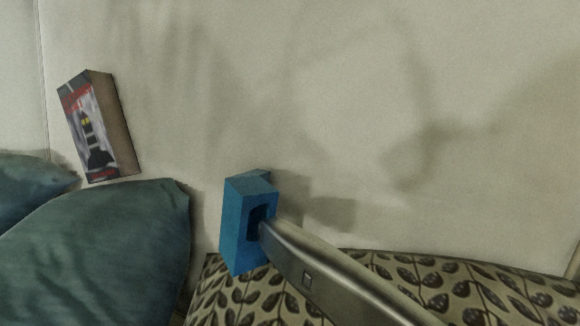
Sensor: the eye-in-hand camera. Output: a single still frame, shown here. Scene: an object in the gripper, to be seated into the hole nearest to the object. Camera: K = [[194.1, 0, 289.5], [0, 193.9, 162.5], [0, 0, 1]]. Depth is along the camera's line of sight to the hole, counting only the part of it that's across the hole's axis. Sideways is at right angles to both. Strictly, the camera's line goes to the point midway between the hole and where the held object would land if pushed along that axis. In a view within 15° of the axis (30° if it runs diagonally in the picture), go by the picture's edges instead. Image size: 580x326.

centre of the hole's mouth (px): x=258, y=223
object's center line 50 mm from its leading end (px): x=296, y=258
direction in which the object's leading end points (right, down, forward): [-0.66, -0.26, 0.70]
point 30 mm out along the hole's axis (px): x=274, y=242
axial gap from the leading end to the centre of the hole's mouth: 2.4 mm
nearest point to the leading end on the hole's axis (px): x=259, y=224
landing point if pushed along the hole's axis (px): x=260, y=226
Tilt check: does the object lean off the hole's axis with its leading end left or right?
left
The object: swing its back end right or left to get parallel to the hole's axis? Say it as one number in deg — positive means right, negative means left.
-6
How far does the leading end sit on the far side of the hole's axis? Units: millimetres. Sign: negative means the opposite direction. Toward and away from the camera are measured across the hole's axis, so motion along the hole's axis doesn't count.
5.0
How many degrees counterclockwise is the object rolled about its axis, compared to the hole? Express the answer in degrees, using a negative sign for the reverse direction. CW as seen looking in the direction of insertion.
1
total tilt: 6°
